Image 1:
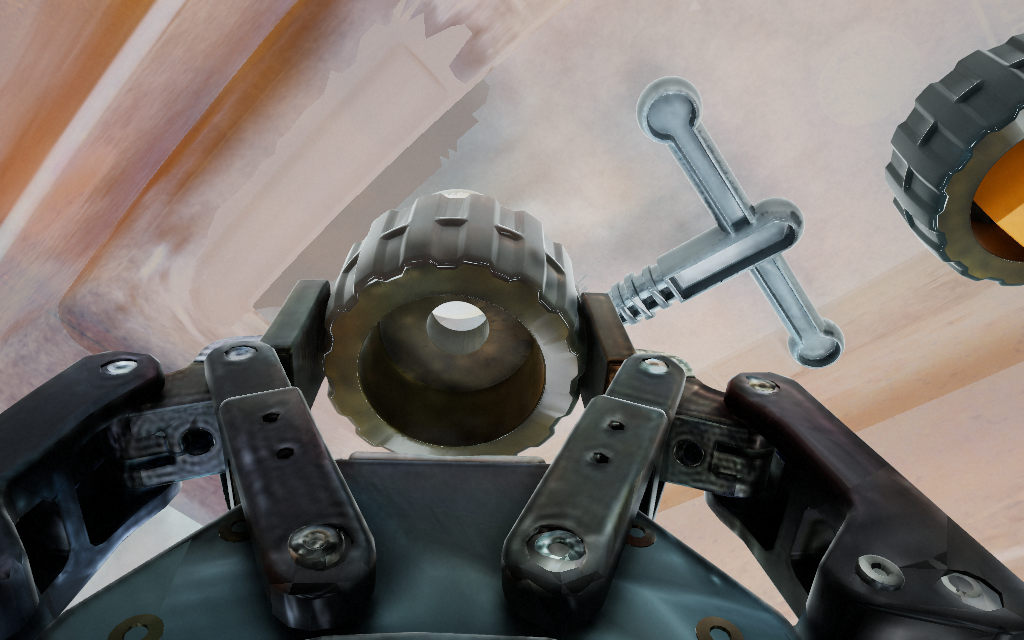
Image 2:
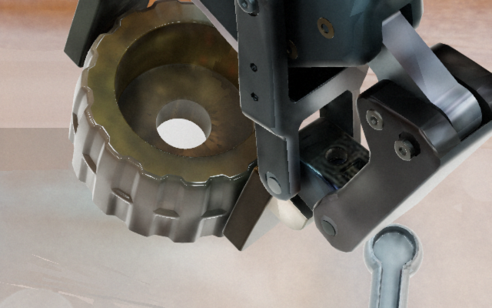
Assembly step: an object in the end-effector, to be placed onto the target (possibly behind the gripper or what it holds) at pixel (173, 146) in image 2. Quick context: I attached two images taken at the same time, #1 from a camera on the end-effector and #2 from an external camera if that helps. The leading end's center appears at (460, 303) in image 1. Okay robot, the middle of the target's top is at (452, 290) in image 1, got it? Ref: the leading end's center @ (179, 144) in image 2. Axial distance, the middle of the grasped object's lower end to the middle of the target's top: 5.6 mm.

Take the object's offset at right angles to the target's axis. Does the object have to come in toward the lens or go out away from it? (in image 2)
out

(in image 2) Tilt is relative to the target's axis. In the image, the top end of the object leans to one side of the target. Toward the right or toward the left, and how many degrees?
Toward the right, 5.2°

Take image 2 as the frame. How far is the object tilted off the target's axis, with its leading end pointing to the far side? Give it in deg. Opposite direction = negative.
-3.2
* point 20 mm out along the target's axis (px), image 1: (445, 338)
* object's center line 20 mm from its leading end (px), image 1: (455, 347)
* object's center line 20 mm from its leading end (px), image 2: (186, 109)
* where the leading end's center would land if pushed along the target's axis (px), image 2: (179, 152)
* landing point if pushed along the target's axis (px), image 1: (462, 291)
